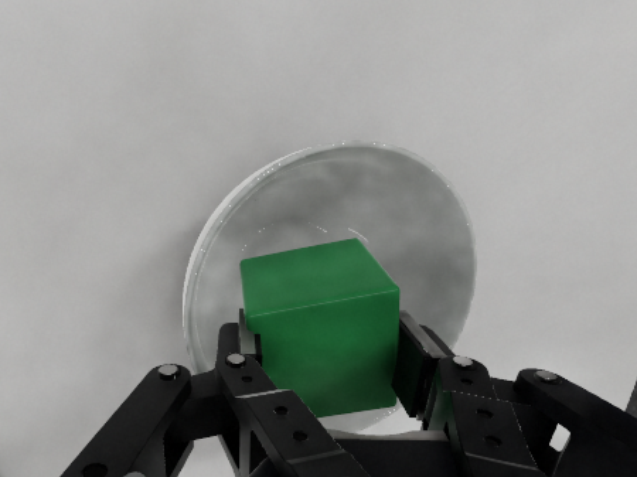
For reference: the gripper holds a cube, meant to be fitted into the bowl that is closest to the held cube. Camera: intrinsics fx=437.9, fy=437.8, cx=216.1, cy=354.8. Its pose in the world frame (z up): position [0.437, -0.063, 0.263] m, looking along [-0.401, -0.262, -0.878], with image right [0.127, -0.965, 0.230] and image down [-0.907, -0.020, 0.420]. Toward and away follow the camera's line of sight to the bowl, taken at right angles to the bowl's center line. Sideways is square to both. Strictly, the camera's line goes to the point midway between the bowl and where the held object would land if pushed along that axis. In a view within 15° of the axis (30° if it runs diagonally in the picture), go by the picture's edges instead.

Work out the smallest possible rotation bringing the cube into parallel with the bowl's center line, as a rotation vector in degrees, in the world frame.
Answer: [12, 9, 0]
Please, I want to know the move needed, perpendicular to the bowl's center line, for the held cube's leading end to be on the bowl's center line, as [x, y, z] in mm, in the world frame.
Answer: [-9.9, -26.0, 0.0]
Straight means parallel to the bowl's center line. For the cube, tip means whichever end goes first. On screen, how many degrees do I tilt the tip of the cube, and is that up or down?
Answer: 14°, down
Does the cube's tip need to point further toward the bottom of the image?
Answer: Yes
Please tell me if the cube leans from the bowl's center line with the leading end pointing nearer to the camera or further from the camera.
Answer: Further
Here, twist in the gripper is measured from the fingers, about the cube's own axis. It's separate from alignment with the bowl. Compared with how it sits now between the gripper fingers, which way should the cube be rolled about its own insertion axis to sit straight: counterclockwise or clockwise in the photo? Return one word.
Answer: clockwise
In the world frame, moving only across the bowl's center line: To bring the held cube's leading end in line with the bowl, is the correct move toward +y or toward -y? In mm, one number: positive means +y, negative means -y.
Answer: -26.0
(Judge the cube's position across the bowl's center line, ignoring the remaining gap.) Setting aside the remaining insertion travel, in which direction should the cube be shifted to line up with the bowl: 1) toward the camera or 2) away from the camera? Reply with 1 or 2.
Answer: 2
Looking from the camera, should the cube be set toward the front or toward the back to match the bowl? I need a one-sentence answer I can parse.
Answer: It should be set toward the back.
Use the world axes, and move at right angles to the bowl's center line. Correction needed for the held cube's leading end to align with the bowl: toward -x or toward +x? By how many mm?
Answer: 9.9 mm -x
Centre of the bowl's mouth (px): (337, 315)
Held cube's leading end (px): (303, 300)
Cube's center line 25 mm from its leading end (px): (313, 328)
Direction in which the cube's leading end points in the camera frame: [0.00, -0.54, 0.84]
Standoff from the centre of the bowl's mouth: 12.0 mm
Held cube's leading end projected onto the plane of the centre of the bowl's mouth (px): (292, 292)
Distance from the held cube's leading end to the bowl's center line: 27.8 mm
